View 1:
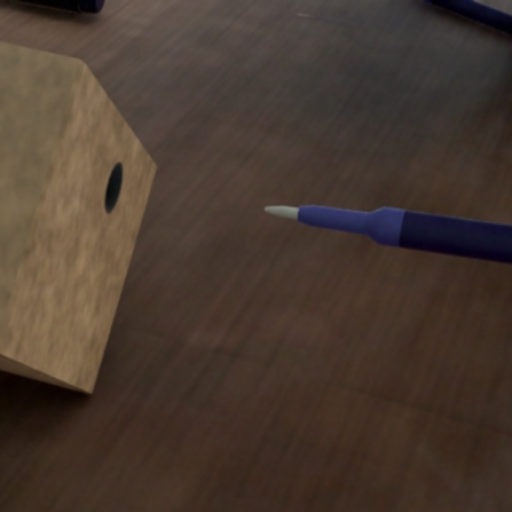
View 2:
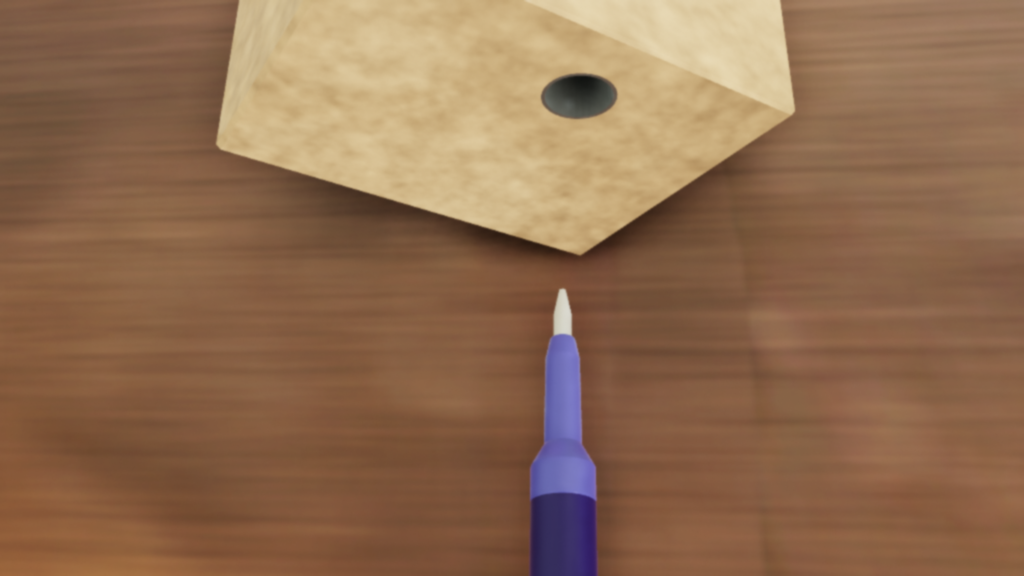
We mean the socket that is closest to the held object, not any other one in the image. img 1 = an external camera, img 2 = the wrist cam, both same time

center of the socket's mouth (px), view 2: (579, 96)
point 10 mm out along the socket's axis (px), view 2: (581, 179)
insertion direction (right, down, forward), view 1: [-0.95, -0.25, 0.20]
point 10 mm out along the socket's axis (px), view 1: (176, 202)
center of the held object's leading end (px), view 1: (265, 209)
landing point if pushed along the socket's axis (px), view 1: (111, 172)

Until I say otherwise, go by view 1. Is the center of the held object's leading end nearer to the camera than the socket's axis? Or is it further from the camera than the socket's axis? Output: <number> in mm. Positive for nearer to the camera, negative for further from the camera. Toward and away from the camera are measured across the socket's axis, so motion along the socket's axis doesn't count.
3.1

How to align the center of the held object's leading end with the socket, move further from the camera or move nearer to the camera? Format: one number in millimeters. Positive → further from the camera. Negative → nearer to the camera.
3.1
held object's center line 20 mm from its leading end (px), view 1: (402, 229)
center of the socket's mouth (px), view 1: (113, 187)
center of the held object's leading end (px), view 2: (562, 290)

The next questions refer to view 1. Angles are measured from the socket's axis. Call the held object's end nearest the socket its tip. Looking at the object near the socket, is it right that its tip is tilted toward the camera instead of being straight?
No

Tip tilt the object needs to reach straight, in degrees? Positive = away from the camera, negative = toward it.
-3°

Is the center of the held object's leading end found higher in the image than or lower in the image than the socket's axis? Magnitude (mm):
2.1 mm higher

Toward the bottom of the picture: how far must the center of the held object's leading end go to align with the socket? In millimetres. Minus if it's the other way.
2.1

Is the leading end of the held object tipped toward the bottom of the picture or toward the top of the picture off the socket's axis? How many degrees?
5° down

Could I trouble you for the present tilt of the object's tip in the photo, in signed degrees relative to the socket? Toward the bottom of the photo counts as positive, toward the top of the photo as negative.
+5°
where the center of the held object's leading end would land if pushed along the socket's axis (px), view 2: (559, 78)
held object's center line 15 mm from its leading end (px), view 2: (562, 445)
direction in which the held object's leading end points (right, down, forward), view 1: [-0.95, -0.17, 0.26]

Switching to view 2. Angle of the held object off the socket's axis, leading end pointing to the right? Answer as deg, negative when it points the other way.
0
